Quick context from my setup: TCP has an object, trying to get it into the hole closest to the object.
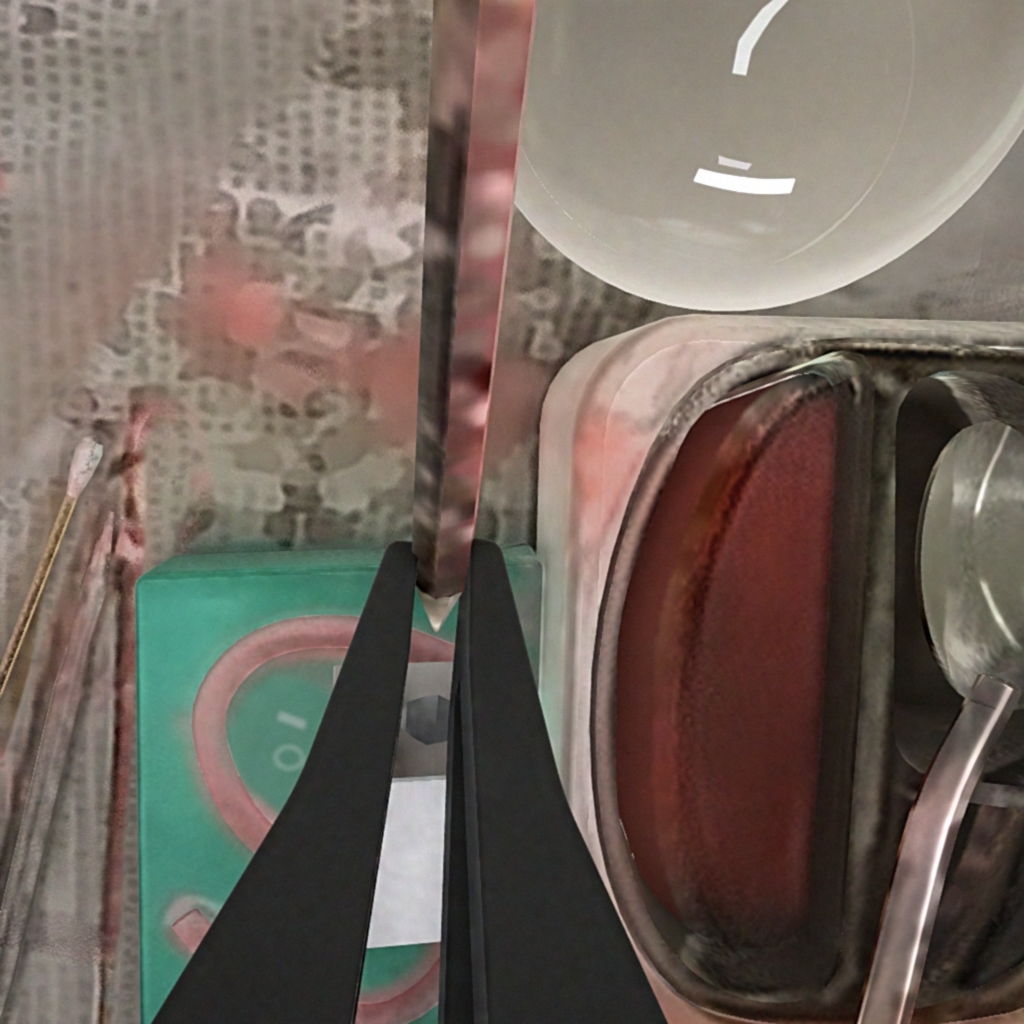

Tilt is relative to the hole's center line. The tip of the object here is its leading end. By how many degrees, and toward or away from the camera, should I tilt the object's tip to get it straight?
13.6 degrees, toward the camera.
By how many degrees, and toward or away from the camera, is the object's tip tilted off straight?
13.6 degrees, away from the camera.
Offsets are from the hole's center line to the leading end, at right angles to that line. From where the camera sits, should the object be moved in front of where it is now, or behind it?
in front
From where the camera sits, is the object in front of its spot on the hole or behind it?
behind
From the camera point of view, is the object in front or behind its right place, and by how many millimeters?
Behind, 3 mm
